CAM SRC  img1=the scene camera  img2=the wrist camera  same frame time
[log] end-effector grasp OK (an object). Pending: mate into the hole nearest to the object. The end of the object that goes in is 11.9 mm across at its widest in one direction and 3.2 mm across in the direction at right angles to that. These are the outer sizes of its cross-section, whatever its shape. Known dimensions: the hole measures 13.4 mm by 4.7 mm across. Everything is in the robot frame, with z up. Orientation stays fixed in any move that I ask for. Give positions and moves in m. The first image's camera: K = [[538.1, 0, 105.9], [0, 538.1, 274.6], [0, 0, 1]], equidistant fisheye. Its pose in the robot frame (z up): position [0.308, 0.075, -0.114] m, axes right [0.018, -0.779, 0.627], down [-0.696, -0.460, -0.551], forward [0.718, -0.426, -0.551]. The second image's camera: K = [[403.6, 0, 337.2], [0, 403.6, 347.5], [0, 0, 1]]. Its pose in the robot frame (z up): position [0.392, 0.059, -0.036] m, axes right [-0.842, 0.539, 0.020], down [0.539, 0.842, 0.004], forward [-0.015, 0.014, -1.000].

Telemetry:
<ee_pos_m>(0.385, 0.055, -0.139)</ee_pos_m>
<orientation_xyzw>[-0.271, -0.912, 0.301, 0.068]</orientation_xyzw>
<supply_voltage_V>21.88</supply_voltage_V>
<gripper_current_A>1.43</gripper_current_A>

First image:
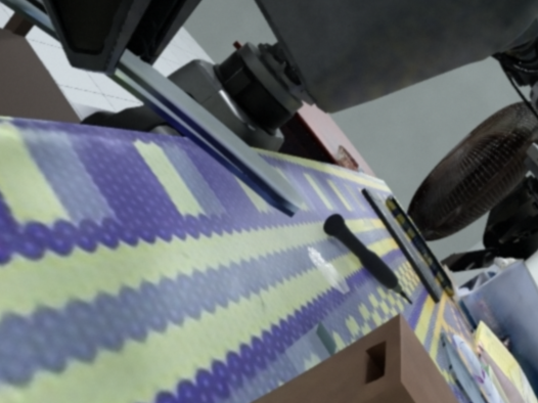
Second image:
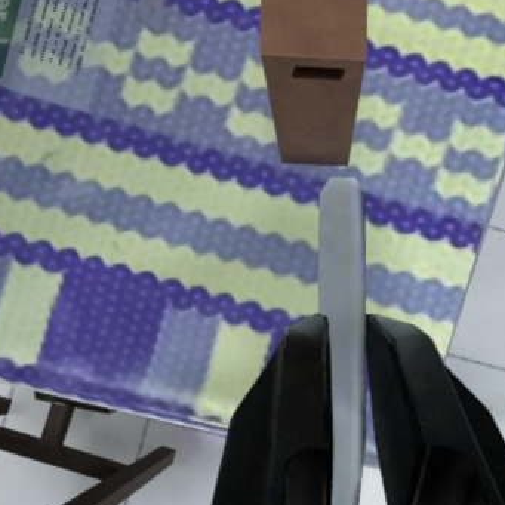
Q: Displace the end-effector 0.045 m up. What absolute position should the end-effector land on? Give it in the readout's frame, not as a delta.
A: (0.385, 0.055, -0.094)
